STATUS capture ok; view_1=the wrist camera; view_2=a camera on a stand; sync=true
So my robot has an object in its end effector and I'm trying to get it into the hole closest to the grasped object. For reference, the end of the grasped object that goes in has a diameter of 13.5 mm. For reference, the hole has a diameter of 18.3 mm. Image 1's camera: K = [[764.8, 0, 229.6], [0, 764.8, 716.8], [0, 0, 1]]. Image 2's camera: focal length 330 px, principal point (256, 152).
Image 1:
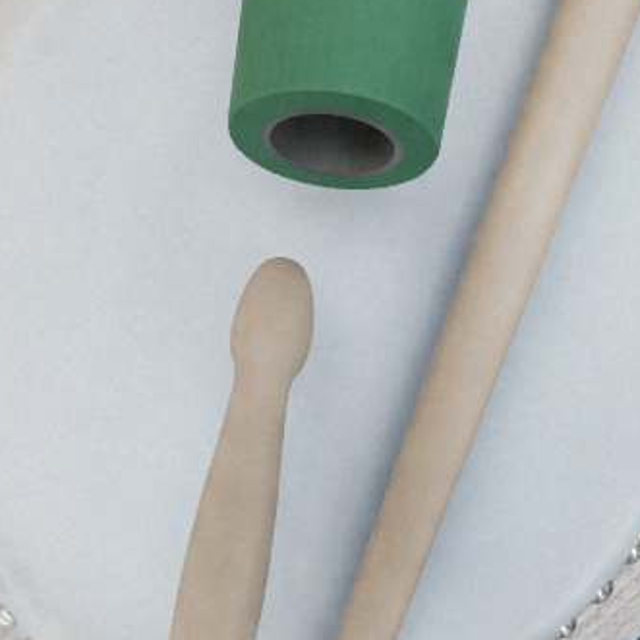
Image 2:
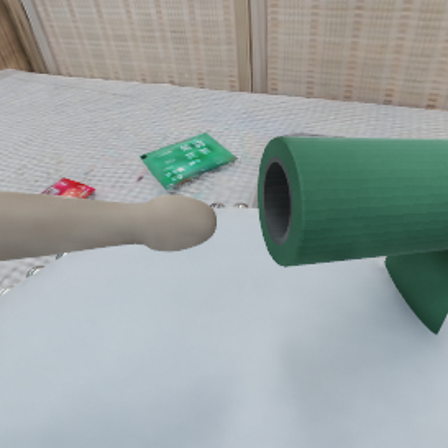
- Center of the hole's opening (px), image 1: (331, 146)
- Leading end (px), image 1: (285, 260)
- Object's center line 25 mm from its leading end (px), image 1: (254, 424)
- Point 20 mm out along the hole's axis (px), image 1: (308, 298)
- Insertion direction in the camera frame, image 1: [0.14, -0.95, -0.28]
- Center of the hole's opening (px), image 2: (275, 200)
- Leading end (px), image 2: (216, 222)
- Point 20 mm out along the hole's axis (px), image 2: (191, 203)
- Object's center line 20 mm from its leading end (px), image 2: (131, 223)
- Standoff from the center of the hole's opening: 13.1 mm
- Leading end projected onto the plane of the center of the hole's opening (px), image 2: (266, 219)
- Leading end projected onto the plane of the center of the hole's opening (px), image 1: (299, 165)
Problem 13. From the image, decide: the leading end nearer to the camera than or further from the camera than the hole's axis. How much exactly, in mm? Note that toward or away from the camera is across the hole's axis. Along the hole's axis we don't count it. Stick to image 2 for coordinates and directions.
Further, 8.0 mm
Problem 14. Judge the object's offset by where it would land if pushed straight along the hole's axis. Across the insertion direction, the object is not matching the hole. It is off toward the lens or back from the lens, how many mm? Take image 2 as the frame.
Back from the lens, 8.0 mm.
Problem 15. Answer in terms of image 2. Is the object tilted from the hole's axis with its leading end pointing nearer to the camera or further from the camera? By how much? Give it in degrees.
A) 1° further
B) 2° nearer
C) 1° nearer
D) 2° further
B
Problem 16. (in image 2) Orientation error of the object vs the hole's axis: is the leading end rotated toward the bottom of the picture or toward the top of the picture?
Down
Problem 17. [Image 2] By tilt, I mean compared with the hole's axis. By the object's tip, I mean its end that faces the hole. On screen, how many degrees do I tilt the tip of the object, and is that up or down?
2°, up
